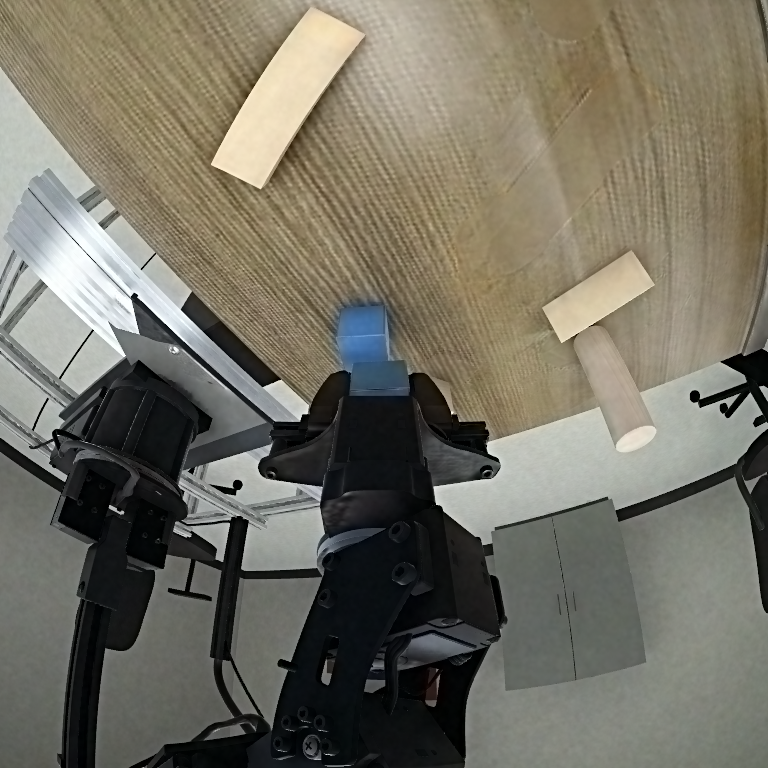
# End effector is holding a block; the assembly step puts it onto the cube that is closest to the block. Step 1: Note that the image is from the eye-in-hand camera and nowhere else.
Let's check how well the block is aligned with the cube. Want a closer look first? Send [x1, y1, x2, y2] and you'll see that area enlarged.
[300, 280, 450, 430]
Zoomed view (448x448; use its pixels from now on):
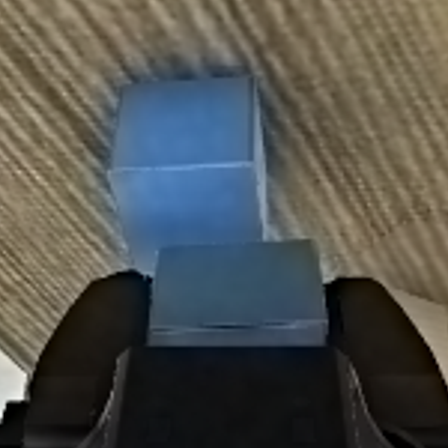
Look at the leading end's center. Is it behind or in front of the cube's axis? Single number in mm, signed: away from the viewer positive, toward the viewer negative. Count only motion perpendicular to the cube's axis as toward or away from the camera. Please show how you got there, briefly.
Leading end at [240, 308], cube at [190, 222]
Gap along the axis ≈ 22.9 mm
Pushed straight on, it lands at [241, 224]
Its miss has a component of 0.3 px away from the viewer
Scale that way ≈ 3.51 px/mm
Offset = 0.3 / 3.51 = 0.1 mm
=> 0.1
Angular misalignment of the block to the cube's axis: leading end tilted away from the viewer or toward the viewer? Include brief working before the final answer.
Leading end at [240, 308]
10 mm back along its center line: [240, 336]
If it were straight, that would be at [239, 349]
The difference has a component of 10.6 px toward the viewer
At about 3.48 px/mm, that's 10.6 / 3.48 = 3.0 mm
Its back end leans asin(3.0 / 10) = 17° that way, so its leading end points away from the viewer
=> Away
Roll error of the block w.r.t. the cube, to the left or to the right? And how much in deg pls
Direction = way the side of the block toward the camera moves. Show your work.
Across its leading end, its midline runs from [162, 311] to [318, 305]
Matched to the cube, that would run from [162, 315] to [318, 302]
So it's rolled about 3° to the right
=> 3 deg right
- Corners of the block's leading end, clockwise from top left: [155, 244], [317, 237], [319, 369], [168, 375]
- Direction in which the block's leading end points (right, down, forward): [-0.01, -0.51, 0.86]
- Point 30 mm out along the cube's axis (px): [183, 335]
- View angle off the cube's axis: 44 deg
